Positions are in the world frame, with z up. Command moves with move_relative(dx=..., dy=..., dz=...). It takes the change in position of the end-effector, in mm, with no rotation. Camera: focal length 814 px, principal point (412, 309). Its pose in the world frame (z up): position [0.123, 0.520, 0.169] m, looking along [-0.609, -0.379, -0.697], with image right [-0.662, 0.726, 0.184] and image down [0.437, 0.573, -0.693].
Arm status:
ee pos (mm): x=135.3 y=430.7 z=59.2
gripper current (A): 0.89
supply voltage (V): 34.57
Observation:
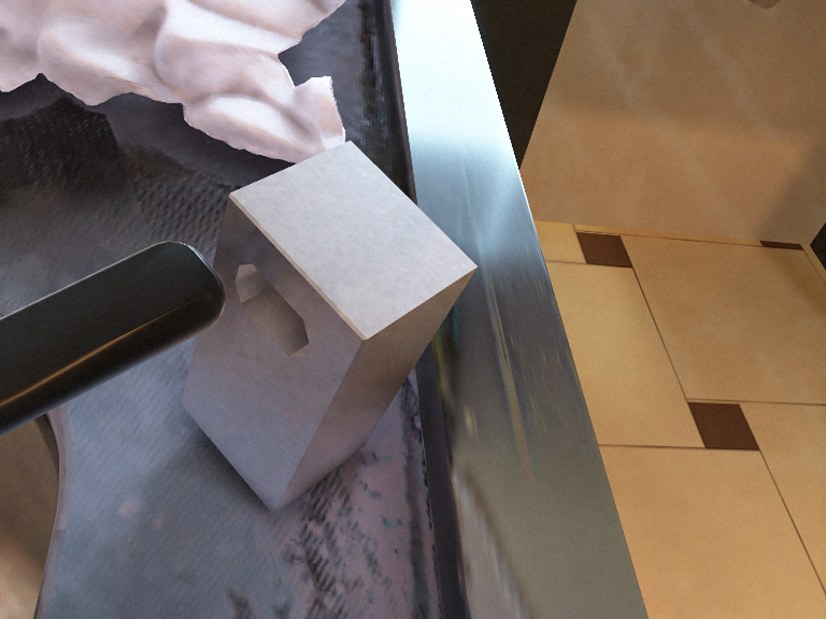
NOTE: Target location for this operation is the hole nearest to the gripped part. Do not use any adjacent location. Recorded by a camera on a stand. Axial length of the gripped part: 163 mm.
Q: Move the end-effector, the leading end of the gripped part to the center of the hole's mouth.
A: move_relative(dx=-3.0, dy=13.6, dz=-0.9)
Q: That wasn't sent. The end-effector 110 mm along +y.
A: move_relative(dx=0.0, dy=110.0, dz=0.0)
